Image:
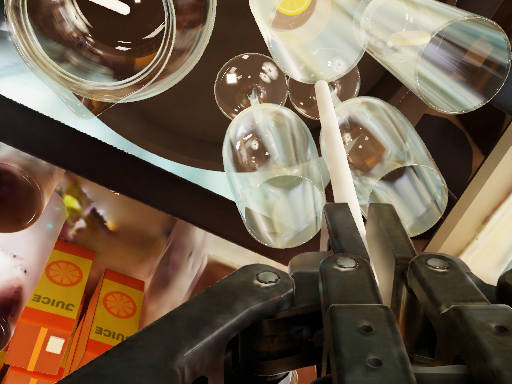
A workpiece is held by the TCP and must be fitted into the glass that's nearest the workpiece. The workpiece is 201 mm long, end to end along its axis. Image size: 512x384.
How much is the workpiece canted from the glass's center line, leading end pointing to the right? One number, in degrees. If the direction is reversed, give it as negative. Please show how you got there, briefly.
Leading end at [321, 86]
50 mm back along its center line: [327, 113]
If it were straight, that would be at [341, 113]
The difference has a component of 13.8 px to the left
At about 1.91 px/mm, that's 13.8 / 1.91 = 7.2 mm
Its tail end leans asin(7.2 / 50) = 8° that way, so its leading end points to the right
Answer: 8
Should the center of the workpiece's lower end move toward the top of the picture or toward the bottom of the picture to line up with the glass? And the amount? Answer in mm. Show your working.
Leading end at [321, 86], glass at [318, 33]
Gap along the axis ≈ 2.9 mm
Pushed straight in, it lands at [320, 85]
Its miss has a component of 52.4 px toward the bottom of the picture
Scale that way ≈ 1.71 px/mm
Offset = 52.4 / 1.71 = 30.6 mm
Answer: Up, 30.6 mm
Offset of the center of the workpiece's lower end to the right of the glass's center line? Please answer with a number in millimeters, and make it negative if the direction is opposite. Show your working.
Leading end at [321, 86], glass at [318, 33]
Gap along the axis ≈ 2.9 mm
Pushed straight in, it lands at [320, 85]
Its miss has a component of 4.0 px to the right
Scale that way ≈ 1.68 px/mm
Offset = 4.0 / 1.68 = 2.4 mm
Answer: 2.4
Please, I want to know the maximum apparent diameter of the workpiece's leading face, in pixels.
14 px
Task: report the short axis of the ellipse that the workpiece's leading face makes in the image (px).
13 px
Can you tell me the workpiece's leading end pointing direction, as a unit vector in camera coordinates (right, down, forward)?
[0.05, -0.44, 0.90]
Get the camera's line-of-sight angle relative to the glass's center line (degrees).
16°
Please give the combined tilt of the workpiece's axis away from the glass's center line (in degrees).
8°
